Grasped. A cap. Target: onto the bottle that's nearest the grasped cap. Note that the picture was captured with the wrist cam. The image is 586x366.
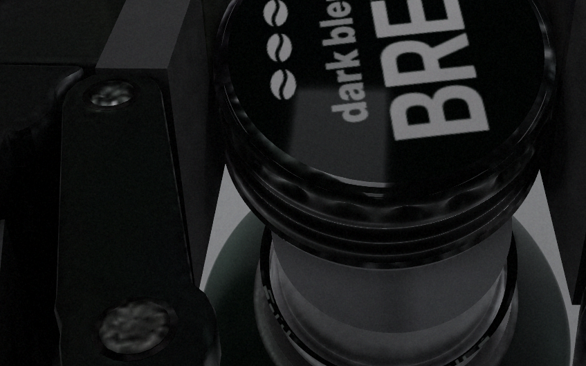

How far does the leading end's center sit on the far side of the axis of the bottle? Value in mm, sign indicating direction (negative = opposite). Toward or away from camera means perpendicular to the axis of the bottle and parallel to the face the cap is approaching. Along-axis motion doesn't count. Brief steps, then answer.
Leading end at [381, 131], bottle at [391, 216]
Gap along the axis ≈ 20.0 mm
Pushed straight on, it lands at [379, 205]
Its miss has a component of 10.2 px further from the camera
Scale that way ≈ 6.43 px/mm
Offset = 10.2 / 6.43 = 1.6 mm
Answer: 1.6
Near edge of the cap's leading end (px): [374, 275]
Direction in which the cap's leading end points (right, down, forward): [0.02, 0.55, 0.84]
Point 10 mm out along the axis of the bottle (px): [393, 182]
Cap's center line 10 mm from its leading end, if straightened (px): [383, 85]
